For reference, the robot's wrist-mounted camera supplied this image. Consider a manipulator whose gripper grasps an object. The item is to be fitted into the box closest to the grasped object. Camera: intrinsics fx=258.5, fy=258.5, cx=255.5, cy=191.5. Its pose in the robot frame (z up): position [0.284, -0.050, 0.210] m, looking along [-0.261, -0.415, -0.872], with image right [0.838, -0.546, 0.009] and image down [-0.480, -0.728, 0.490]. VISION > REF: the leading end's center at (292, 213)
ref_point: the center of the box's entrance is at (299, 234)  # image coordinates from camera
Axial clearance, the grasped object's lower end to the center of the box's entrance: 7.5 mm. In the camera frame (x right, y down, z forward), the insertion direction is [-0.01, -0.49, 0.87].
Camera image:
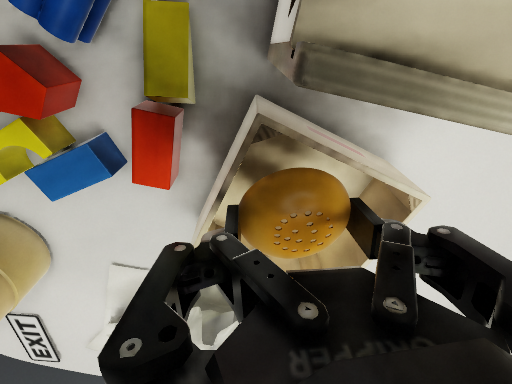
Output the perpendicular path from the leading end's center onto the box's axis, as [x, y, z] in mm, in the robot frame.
[-6.8, -23.8, 0.0]
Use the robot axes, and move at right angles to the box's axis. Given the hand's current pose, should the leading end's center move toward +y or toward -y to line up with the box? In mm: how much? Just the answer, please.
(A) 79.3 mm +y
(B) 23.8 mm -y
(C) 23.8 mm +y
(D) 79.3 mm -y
B
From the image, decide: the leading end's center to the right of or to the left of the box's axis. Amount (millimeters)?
0.9 mm left
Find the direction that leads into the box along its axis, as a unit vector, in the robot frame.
[0.00, 0.00, -1.00]
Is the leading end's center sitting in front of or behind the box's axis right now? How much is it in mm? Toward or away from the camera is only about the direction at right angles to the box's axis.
24.7 mm in front
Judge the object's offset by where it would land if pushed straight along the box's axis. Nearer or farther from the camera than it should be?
nearer
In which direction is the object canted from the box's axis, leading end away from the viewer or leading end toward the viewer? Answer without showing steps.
toward
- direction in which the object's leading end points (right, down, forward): [-0.06, -0.63, 0.77]
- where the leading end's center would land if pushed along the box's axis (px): (291, 207)
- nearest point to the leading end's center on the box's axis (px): (300, 241)
